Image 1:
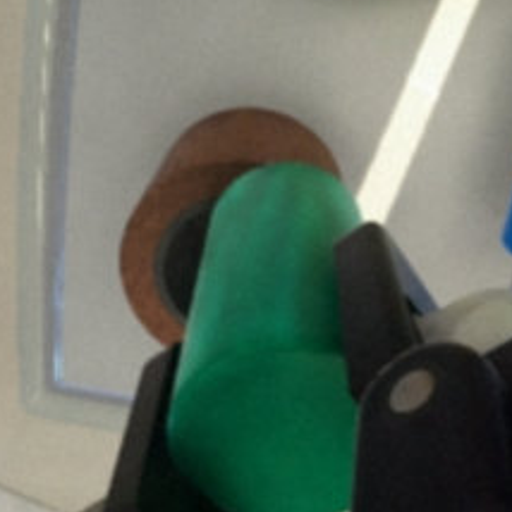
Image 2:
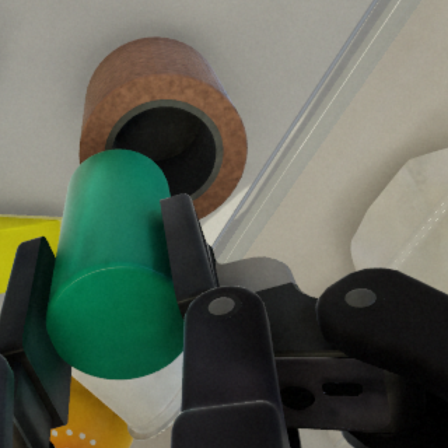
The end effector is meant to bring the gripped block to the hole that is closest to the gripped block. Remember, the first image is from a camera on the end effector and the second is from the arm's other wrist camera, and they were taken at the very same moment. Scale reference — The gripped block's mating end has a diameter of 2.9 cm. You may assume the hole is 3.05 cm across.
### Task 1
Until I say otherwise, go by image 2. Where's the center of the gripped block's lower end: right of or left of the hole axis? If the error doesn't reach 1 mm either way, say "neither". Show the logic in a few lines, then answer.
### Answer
Leading end at (118, 194), hole at (163, 157)
Gap along the axis ≈ 6.7 mm
Pushed straight in, it lands at (117, 183)
Its miss has a component of 48.3 px left
Scale that way ≈ 3.42 px/mm
Offset = 48.3 / 3.42 = 14.1 mm
Answer: left

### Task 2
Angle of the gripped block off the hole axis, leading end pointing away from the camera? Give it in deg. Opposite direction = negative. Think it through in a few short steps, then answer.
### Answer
If it were straight, the gripped block would be seen about 28° from end-on
It's seen about 26° from end-on
Its tail end leans 28 - 26 = 2° towards the camera, so its leading end points away from the camera
Answer: 2

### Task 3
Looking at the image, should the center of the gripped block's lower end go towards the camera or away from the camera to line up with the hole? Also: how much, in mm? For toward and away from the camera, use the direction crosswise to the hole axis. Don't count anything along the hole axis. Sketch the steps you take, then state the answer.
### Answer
Image 2: leading end at (118, 194), hole at (163, 157)
Image 1: leading end at (286, 232), hole at (236, 273)
Let g be the gap along the axis, d the offset away from image 2's camera, and s the offset to the right in image 2
s ≈ -14.1 mm
In image 2 it looks 7.7 mm out along the axis: 0.41 g + 0.91 d + 0.09 s = 7.7
In image 1 it looks -9.2 mm out along the axis: 0.44 g - 0.75 d + 0.5 s = -9.2
Solving: g = 6.7 mm, d = 6.8 mm
Answer: 6.8 mm towards
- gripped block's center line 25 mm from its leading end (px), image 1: (287, 296)
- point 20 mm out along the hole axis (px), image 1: (228, 322)
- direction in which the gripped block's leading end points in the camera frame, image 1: [-0.01, -0.37, 0.93]
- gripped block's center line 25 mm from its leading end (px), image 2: (118, 239)
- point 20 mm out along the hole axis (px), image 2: (169, 188)
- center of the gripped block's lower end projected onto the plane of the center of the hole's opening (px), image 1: (287, 219)
